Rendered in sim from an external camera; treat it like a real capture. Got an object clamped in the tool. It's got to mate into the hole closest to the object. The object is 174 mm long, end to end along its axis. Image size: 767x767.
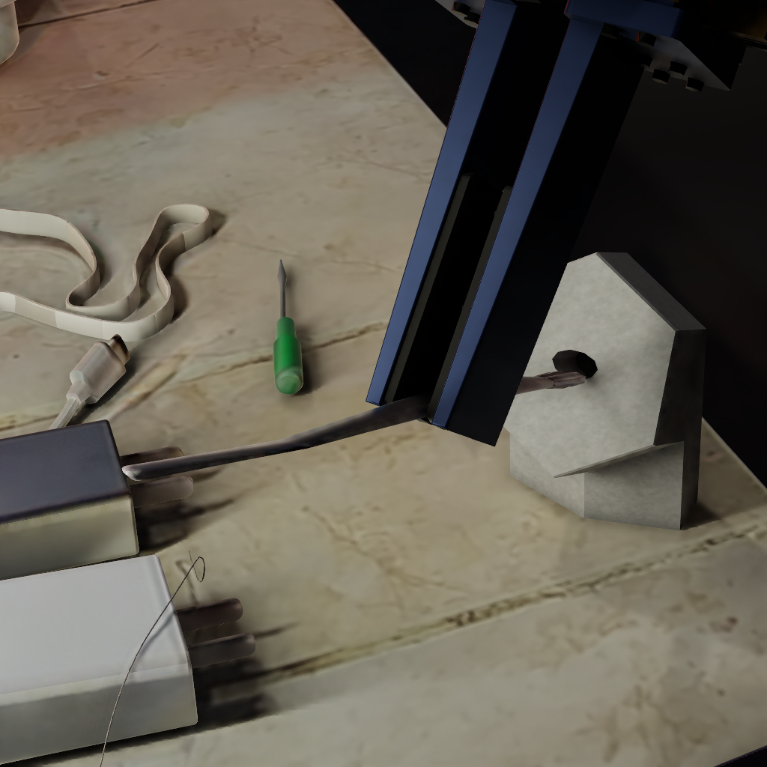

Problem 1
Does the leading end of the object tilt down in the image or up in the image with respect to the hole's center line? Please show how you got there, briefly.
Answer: Leading end at [576, 376]
50 mm back along its center line: [476, 398]
If it were straight, that would be at [479, 385]
The difference has a component of 12.9 px down in the image
At about 4.63 px/mm, that's 12.9 / 4.63 = 2.8 mm
Its tail end leans asin(2.8 / 50) = 3° that way, so its leading end points up in the image
Final answer: Up

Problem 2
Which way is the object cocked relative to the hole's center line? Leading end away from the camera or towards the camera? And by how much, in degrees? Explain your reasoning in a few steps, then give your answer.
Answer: If it were straight, the object would be seen about 25° from end-on
It's seen about 26° from end-on
Its tail end leans 26 - 25 = 1° away from the camera, so its leading end points towards the camera
Final answer: 1° towards

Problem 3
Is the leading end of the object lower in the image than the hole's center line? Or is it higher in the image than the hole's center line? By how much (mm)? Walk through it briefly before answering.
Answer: Leading end at [576, 376], hole at [574, 366]
Gap along the axis ≈ 1.0 mm
Pushed straight in, it lands at [578, 376]
Its miss has a component of 10.5 px down in the image
Scale that way ≈ 4.24 px/mm
Offset = 10.5 / 4.24 = 2.5 mm
Final answer: 2.5 mm lower

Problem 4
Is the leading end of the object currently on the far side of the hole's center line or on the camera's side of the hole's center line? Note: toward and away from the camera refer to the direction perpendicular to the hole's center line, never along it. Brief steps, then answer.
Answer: Leading end at [576, 376], hole at [574, 366]
Gap along the axis ≈ 1.0 mm
Pushed straight in, it lands at [578, 376]
Its miss has a component of 3.0 px towards the camera
Scale that way ≈ 3.87 px/mm
Offset = 3.0 / 3.87 = 0.8 mm
Final answer: Camera's side

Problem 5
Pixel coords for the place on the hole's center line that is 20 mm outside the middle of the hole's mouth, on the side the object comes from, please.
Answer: [537, 369]

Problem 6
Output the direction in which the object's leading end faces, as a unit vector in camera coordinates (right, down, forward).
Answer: [0.51, -0.10, 0.86]
